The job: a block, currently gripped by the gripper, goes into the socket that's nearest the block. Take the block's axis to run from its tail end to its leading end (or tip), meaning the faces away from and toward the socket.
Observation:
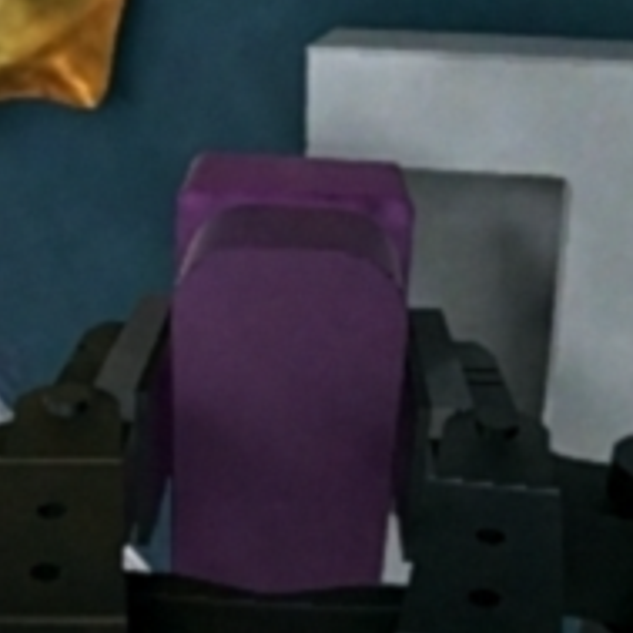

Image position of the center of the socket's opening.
[459, 358]

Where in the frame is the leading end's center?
[289, 350]

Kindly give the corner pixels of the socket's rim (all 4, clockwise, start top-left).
[368, 165], [572, 176], [537, 526], [357, 511]

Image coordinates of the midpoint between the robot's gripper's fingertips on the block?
[288, 377]

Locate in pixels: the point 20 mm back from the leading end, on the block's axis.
[285, 409]

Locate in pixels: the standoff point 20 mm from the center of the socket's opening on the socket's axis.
[450, 412]

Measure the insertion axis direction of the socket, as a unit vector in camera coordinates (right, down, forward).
[0.21, -0.21, 0.96]

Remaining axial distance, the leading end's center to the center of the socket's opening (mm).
11.8 mm

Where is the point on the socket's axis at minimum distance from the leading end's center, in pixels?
[454, 388]

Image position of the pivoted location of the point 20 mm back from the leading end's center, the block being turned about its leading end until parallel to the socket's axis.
[258, 406]

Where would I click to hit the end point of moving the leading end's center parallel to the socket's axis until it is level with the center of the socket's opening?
[304, 322]

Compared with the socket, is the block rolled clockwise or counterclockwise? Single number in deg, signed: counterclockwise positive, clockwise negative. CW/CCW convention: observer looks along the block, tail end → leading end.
-2.3

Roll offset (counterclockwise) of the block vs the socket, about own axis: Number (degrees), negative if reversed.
-2.3

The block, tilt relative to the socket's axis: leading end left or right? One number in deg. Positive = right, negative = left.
-10.7
